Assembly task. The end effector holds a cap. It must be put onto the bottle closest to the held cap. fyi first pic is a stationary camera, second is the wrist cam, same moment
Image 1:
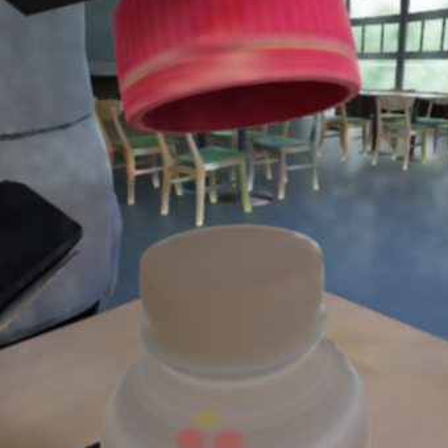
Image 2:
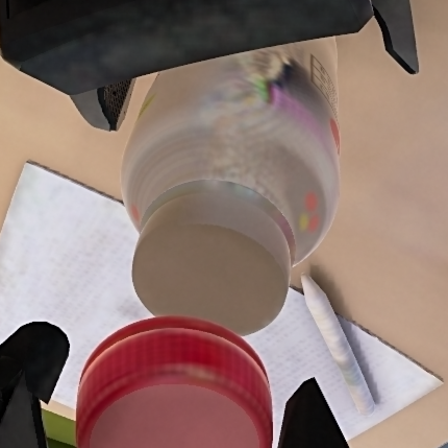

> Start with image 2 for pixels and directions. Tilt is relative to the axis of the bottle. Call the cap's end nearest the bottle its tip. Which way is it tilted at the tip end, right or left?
left

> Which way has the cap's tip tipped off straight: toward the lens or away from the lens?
Away from the lens, by 15°.

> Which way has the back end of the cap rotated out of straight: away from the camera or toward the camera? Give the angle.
Toward the camera, 15°

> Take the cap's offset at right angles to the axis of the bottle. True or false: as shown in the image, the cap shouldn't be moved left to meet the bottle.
True

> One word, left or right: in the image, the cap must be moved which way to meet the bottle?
right

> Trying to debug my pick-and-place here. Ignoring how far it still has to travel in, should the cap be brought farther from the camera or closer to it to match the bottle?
Closer

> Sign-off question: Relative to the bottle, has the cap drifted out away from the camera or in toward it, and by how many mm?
Out away from the camera, 6 mm
